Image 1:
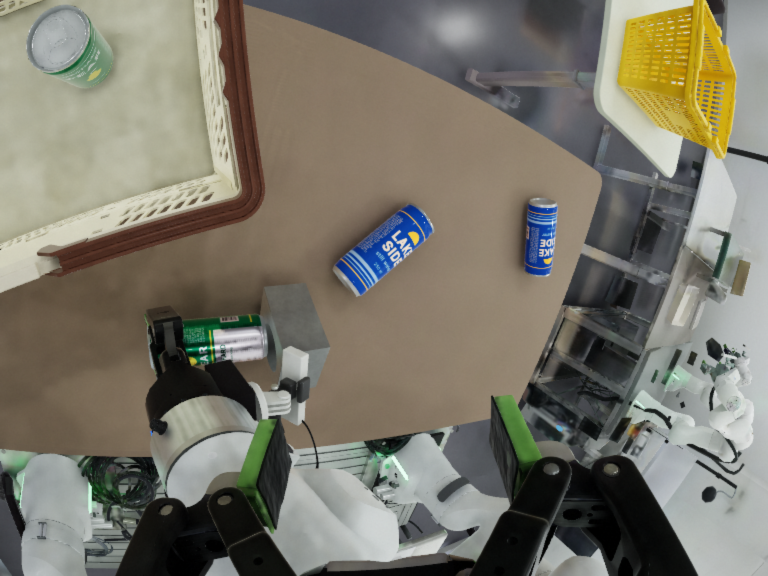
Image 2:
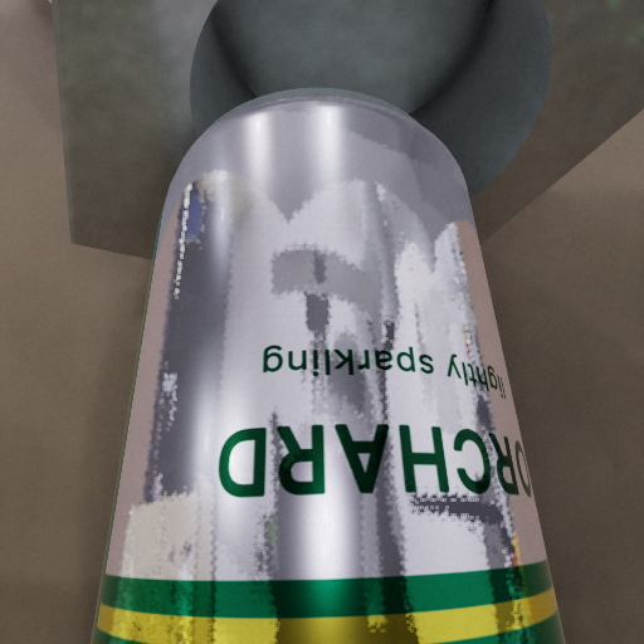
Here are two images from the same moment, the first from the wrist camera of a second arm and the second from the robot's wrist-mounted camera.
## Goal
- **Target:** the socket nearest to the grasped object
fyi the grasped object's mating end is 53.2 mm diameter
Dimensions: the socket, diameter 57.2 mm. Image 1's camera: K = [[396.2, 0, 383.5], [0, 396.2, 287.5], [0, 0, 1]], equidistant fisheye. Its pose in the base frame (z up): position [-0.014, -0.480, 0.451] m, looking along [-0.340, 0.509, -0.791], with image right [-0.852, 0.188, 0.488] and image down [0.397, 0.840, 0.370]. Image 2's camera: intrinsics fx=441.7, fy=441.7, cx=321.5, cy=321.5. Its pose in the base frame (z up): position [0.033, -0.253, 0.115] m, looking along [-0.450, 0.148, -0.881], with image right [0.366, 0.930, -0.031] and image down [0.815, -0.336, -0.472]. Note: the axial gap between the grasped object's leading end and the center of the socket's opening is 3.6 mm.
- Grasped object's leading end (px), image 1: [264, 336]
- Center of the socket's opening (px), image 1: [269, 347]
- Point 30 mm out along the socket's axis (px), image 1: [244, 351]
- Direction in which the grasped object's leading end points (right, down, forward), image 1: [0.89, -0.06, 0.45]
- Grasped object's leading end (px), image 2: [315, 199]
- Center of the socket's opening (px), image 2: [365, 128]
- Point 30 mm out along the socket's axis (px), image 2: [383, 276]
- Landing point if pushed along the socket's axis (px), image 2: [315, 185]
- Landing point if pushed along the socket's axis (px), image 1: [267, 335]
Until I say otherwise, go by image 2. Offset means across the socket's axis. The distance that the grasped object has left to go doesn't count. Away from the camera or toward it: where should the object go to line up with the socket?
Toward it
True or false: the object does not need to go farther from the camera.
True
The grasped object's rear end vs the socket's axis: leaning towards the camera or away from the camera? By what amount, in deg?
3.1° away
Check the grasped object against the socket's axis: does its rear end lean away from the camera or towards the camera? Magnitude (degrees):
3.1° away
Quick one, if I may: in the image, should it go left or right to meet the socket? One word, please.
right
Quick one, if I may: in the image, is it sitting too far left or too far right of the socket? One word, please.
left
